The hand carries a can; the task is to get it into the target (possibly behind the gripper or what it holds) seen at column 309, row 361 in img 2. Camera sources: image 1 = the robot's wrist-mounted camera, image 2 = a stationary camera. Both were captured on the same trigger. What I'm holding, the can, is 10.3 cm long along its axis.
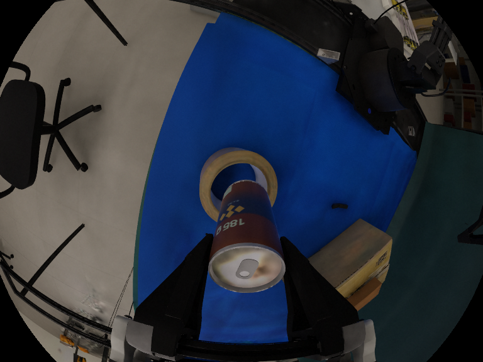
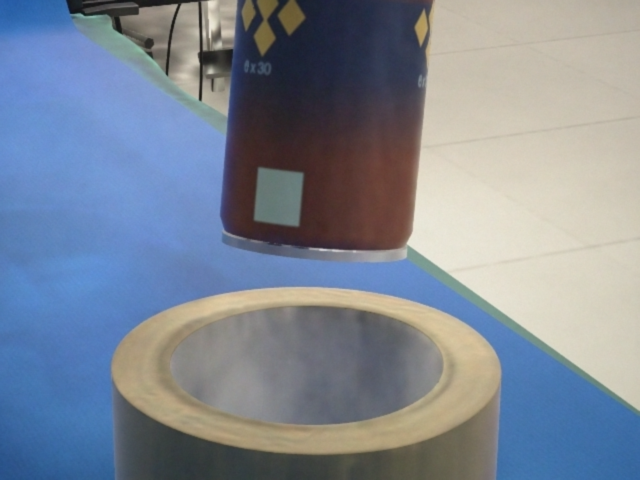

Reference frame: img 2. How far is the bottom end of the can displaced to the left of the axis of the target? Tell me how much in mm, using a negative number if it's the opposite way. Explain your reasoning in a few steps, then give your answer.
Leading end at x=314, y=247, target at x=309, y=361
Gap along the axis ≈ 33.9 mm
Pushed straight in, it lands at x=311, y=361
Its miss has a component of 2.6 px to the right
Scale that way ≈ 3.6 px/mm
Offset = 2.6 / 3.6 = 0.7 mm
Final answer: -0.7
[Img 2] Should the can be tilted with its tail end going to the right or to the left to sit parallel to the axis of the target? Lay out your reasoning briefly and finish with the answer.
Leading end at x=314, y=247
50 mm back along its center line: x=330, y=63
If it were straight, that would be at x=317, y=70
The difference has a component of 12.9 px to the right
At about 3.78 px/mm, that's 12.9 / 3.78 = 3.4 mm
Its tail end leans asin(3.4 / 50) = 4° that way, so its leading end points to the left
Final answer: left
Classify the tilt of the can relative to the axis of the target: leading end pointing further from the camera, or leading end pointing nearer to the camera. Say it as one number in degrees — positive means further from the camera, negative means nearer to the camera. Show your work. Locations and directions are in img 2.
If it were straight, the can would be seen about 68° from end-on
It's seen about 83° from end-on
Its tail end leans 83 - 68 = 15° further from the camera, so its leading end points nearer to the camera
Final answer: -15
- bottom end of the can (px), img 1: x=245, y=200
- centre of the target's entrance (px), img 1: x=239, y=191
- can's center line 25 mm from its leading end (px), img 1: x=246, y=211
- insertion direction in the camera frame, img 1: [-0.22, -0.26, 0.94]
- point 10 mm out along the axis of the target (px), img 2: x=309, y=328
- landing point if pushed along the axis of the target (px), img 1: x=239, y=190
